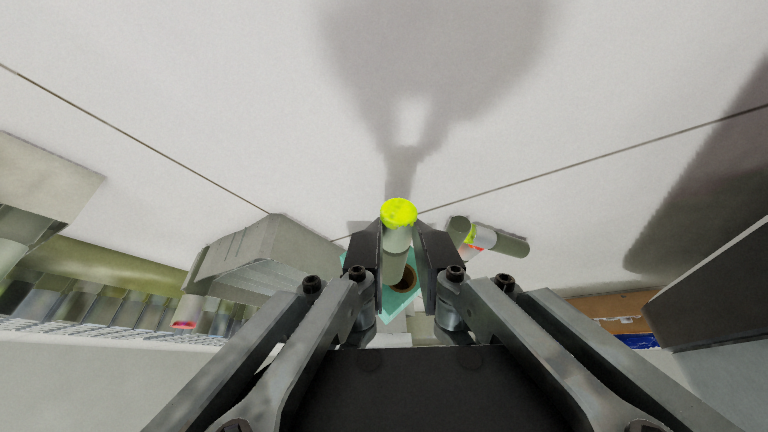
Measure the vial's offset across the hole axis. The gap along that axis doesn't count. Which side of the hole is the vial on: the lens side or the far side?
the lens side
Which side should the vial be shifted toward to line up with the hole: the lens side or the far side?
the far side
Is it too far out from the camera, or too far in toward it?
Too far in toward the camera, 4.1 mm.
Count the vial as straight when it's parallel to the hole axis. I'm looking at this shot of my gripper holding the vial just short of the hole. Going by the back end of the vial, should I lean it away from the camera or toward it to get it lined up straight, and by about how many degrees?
Toward the camera, 4°
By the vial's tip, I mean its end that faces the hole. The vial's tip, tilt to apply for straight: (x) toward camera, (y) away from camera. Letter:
y
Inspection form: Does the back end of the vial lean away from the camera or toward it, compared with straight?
The back end leans 4° away from the camera.
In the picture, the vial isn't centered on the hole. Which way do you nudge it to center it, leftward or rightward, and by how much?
Rightward, 9.5 mm
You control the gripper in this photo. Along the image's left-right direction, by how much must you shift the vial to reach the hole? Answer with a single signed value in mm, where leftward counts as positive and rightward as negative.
-9.5 mm
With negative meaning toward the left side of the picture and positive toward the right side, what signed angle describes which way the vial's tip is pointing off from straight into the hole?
+2°
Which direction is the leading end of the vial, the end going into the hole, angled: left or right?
right
